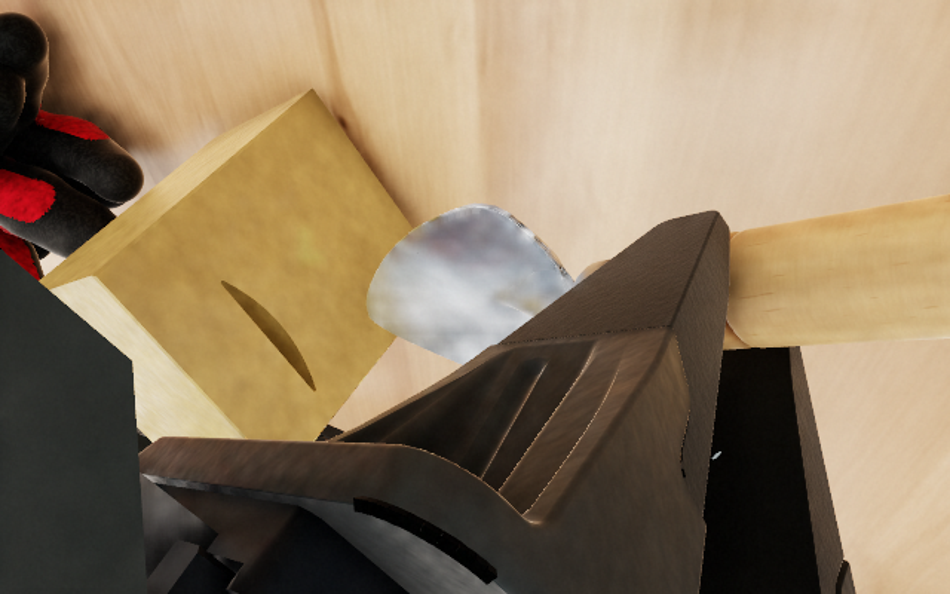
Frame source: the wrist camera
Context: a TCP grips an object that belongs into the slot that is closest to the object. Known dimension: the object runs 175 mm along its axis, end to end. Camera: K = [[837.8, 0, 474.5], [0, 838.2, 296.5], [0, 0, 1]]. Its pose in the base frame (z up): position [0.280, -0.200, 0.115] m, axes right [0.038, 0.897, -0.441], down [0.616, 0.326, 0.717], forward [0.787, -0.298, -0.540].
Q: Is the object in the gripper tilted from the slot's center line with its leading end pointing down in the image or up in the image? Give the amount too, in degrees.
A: 1° up

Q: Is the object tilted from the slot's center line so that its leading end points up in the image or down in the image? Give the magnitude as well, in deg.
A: 1° up

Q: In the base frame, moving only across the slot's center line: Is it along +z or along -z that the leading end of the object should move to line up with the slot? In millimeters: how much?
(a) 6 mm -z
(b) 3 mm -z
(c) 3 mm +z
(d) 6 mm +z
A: d

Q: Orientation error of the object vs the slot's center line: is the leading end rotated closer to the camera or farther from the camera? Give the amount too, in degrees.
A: 6° farther

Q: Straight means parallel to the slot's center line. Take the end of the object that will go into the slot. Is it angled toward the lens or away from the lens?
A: Away from the lens

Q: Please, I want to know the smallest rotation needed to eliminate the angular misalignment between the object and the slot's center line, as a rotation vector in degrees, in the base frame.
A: [-4, -3, -3]

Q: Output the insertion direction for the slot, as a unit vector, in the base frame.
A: [0.60, -0.80, 0.00]

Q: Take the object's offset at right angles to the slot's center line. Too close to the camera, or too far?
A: Too far.

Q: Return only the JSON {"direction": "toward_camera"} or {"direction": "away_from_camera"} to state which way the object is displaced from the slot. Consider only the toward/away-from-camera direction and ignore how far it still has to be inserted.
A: {"direction": "away_from_camera"}

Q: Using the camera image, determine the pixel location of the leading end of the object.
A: (371, 317)

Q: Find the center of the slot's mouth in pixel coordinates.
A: (275, 332)

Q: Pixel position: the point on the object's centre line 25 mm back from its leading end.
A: (430, 310)

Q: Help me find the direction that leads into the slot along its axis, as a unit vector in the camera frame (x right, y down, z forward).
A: [-0.70, 0.11, 0.71]

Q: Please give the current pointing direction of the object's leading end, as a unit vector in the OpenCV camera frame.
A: [-0.62, 0.08, 0.78]

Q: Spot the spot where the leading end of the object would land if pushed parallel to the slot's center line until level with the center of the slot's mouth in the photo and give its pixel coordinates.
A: (298, 328)

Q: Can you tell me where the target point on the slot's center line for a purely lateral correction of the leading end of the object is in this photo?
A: (347, 321)

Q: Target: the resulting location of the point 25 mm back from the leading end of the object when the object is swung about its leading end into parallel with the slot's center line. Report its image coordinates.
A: (440, 307)
